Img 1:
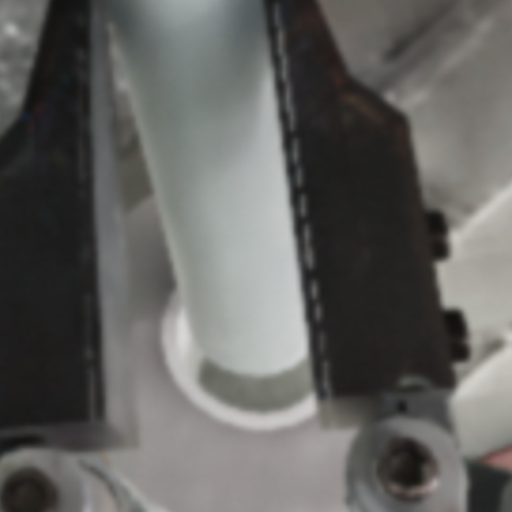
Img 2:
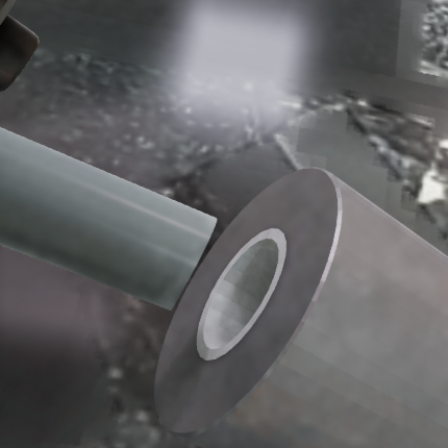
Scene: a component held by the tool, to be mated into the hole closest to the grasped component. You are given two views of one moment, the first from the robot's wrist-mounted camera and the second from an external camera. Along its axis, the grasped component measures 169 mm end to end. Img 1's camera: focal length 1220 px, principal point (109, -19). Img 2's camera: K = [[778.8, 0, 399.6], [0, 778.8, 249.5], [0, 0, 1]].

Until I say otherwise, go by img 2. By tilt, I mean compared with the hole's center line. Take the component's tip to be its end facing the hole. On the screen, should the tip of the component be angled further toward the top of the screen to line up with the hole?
No
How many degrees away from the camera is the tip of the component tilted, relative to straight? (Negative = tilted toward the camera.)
-13°
